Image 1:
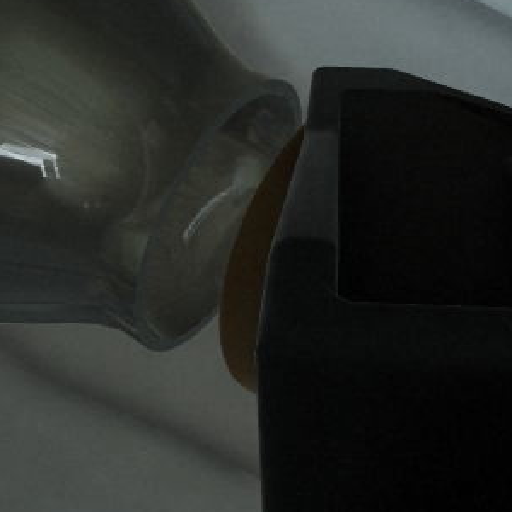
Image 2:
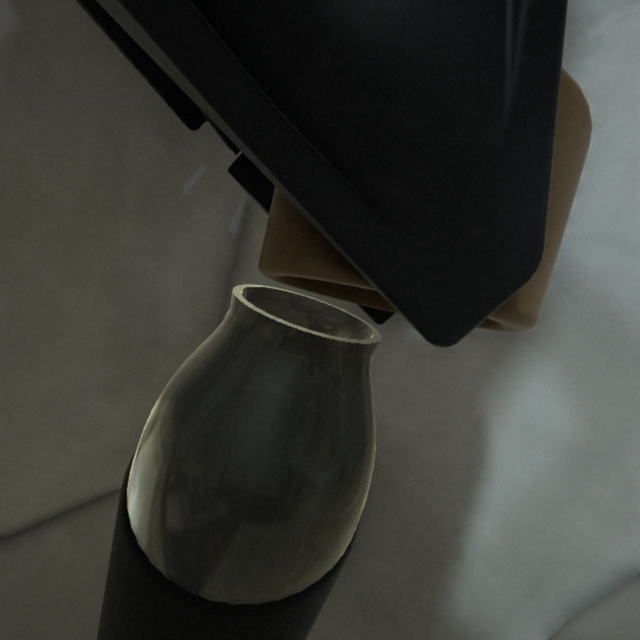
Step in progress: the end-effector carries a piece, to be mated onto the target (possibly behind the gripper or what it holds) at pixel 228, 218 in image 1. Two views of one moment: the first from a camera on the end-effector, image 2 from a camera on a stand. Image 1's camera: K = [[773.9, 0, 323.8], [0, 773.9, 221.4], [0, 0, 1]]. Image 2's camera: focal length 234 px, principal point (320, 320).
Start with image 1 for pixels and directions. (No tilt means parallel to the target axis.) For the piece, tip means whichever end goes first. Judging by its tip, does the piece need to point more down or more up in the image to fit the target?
up

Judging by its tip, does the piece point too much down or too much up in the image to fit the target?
down

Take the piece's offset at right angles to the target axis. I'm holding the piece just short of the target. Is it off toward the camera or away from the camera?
It's off away from the camera.

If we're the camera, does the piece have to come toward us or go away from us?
toward us

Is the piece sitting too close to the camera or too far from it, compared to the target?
Too far

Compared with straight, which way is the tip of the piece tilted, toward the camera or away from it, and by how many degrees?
Away from the camera, 12°

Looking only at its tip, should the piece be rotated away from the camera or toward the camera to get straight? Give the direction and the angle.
Toward the camera, 12°
